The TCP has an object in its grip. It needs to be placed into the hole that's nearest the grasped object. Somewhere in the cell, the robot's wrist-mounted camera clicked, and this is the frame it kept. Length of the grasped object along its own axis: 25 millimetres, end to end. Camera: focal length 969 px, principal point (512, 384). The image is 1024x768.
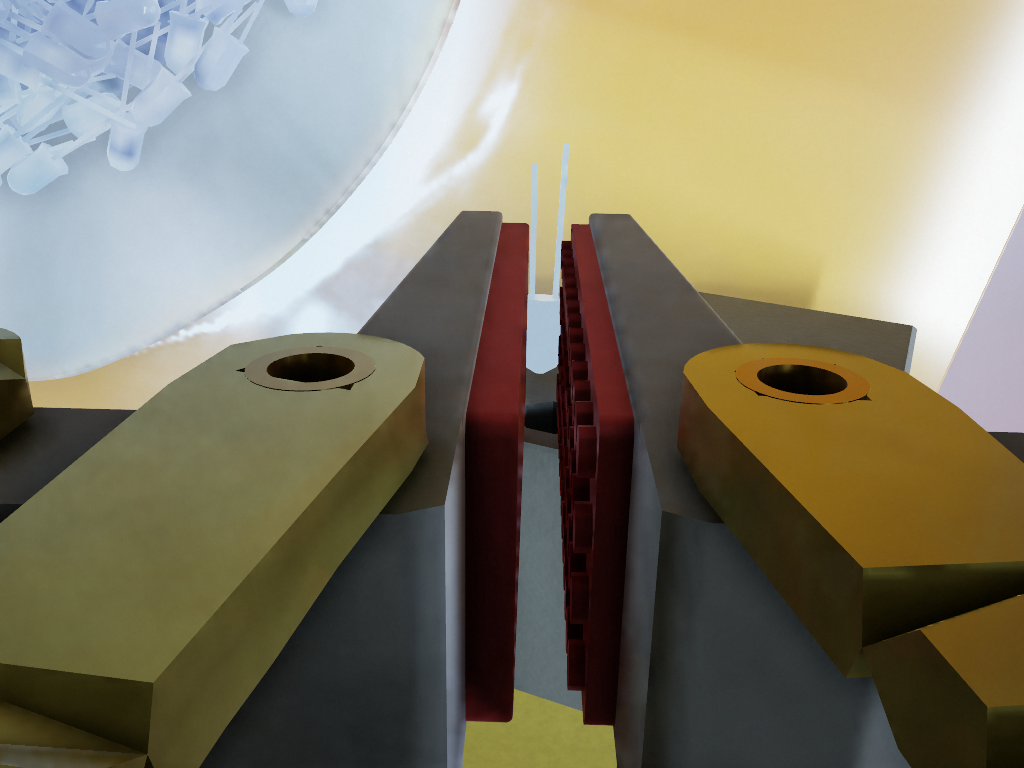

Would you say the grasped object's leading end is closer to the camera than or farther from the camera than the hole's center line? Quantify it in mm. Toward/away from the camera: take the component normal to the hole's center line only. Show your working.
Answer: Leading end at (539, 372), hole at (553, 417)
Gap along the axis ≈ 8.4 mm
Pushed straight in, it lands at (536, 439)
Its miss has a component of 23.2 px closer to the camera
Scale that way ≈ 3.64 px/mm
Offset = 23.2 / 3.64 = 6.4 mm
Final answer: 6.4 mm closer
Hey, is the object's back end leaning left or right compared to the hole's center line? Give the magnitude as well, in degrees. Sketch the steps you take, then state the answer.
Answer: Leading end at (539, 372)
20 mm back along its center line: (549, 192)
If it were straight, that would be at (548, 196)
The difference has a component of 1.1 px right
At about 9.38 px/mm, that's 1.1 / 9.38 = 0.1 mm
Its back end leans asin(0.1 / 20) = 0° that way
Final answer: 0°
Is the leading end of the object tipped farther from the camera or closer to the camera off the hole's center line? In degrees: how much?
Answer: 11° closer
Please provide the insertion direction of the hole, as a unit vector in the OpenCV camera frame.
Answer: [-0.03, 0.92, 0.40]
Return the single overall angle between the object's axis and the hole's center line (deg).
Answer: 11
